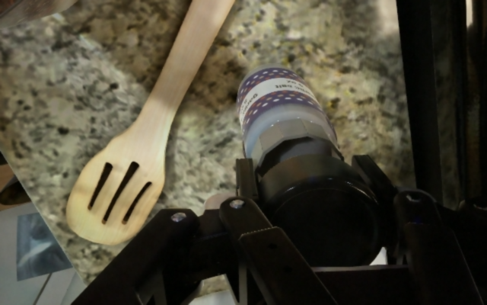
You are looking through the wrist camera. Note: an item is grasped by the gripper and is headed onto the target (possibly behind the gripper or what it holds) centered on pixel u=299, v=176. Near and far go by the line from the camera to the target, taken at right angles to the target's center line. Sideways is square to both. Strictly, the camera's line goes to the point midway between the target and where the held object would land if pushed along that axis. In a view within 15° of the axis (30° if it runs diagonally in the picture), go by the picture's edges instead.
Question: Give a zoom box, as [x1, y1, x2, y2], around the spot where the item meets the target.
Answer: [210, 100, 380, 270]
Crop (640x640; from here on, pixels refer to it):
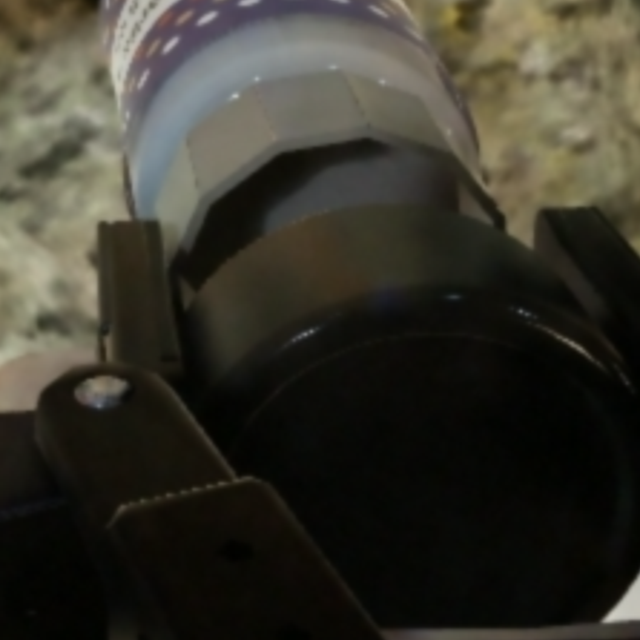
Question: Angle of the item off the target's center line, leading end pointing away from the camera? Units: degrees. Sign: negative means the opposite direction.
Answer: 2.9
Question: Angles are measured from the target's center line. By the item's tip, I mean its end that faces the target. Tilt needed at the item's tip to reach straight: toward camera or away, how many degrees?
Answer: Toward, 2.9°
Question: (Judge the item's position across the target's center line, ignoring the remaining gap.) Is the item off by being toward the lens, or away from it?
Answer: Away from the lens, 3.3 mm.
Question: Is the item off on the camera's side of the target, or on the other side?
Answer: the other side
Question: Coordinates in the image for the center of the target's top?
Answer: [339, 286]
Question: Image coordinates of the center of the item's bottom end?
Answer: [373, 395]
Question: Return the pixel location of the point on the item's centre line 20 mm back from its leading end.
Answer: [416, 509]
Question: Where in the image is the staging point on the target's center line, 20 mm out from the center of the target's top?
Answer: [375, 384]
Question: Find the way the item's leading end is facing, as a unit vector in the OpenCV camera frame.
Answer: [-0.04, -0.39, 0.92]
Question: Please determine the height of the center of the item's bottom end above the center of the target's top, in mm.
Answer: 17.2 mm
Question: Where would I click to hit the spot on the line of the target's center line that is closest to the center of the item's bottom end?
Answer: [370, 369]
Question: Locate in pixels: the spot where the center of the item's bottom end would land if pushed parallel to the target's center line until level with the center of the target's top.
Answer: [342, 311]
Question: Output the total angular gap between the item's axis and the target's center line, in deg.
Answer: 3.0°
